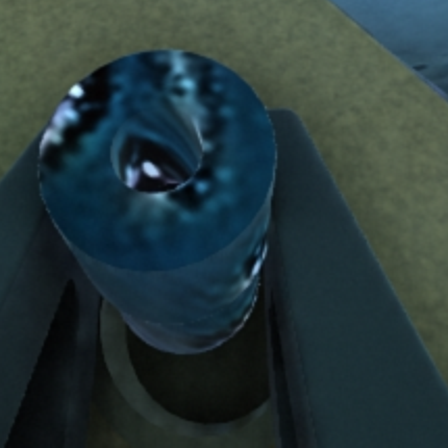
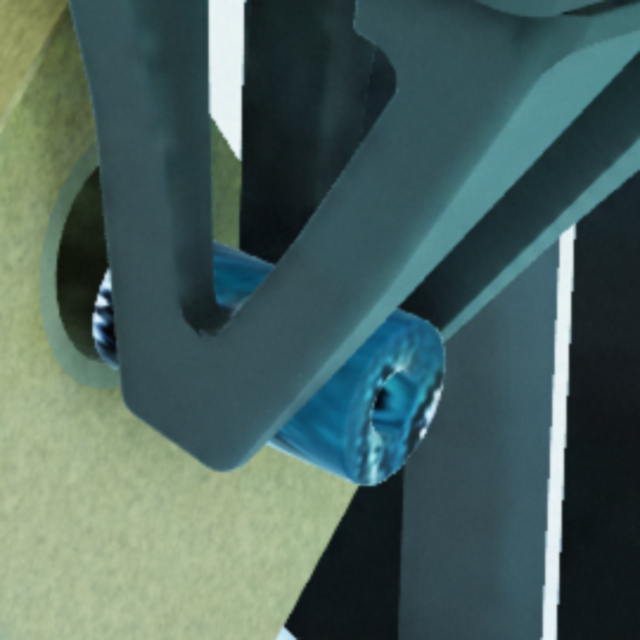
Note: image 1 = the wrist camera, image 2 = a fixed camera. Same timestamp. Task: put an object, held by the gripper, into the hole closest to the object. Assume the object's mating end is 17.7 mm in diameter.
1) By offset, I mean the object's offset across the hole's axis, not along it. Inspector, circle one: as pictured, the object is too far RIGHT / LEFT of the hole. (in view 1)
Left
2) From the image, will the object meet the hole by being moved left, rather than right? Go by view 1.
No
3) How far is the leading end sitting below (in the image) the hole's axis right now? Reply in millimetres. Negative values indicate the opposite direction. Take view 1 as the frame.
-4.2
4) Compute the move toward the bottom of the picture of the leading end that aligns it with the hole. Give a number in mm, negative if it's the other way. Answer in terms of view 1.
4.2
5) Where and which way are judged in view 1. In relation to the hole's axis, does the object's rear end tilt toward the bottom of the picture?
No
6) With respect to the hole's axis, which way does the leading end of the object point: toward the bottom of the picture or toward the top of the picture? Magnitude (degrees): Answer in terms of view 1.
Down, 10°
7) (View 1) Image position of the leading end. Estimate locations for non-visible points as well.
(186, 274)
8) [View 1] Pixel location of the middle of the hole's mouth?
(200, 316)
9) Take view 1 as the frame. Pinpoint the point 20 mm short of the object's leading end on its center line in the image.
(171, 209)
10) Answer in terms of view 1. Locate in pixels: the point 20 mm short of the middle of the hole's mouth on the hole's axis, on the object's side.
(183, 302)
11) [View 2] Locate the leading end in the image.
(140, 294)
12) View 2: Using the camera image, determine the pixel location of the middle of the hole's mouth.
(121, 255)
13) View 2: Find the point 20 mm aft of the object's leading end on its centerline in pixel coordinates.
(293, 360)
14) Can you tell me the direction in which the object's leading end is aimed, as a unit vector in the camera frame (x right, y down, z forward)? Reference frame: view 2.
[-0.74, -0.34, 0.58]
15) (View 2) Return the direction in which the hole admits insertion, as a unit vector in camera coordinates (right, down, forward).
[-0.77, -0.17, 0.62]
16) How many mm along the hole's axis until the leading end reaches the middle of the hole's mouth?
1.4 mm
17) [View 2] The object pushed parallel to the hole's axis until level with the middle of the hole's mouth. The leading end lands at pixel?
(129, 291)
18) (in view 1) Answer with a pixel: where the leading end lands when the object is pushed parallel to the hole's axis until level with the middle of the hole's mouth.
(188, 276)
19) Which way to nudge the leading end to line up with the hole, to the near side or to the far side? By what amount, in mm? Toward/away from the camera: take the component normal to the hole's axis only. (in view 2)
Near side, 2.8 mm
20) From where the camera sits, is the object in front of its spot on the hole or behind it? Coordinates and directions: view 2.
behind
